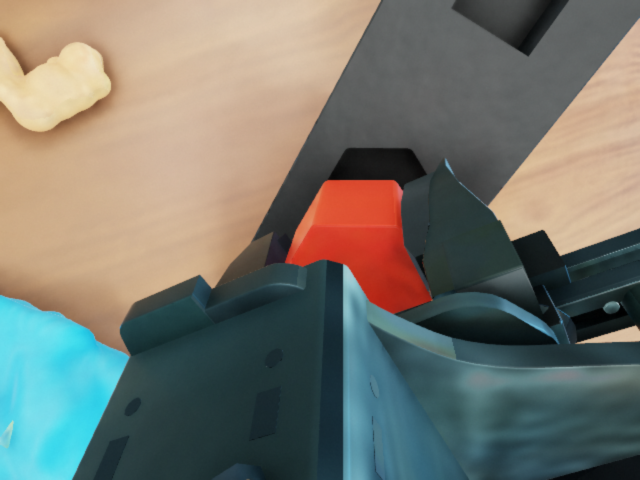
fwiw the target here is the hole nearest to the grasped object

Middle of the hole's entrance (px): (378, 199)
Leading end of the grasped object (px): (361, 233)
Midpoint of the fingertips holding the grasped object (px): (355, 233)
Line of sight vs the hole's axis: 22 deg
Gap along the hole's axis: 17 mm
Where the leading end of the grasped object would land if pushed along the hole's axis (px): (367, 207)
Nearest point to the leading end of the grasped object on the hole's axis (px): (374, 224)
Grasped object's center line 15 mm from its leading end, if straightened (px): (355, 260)

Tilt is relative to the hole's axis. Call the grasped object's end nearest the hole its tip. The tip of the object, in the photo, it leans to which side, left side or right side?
left

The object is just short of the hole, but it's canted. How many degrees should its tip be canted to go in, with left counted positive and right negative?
-4°

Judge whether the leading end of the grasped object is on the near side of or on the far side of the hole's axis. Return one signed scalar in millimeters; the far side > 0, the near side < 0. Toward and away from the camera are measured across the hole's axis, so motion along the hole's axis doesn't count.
3

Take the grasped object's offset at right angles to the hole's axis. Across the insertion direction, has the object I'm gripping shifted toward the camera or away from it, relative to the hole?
It has shifted away from the camera.
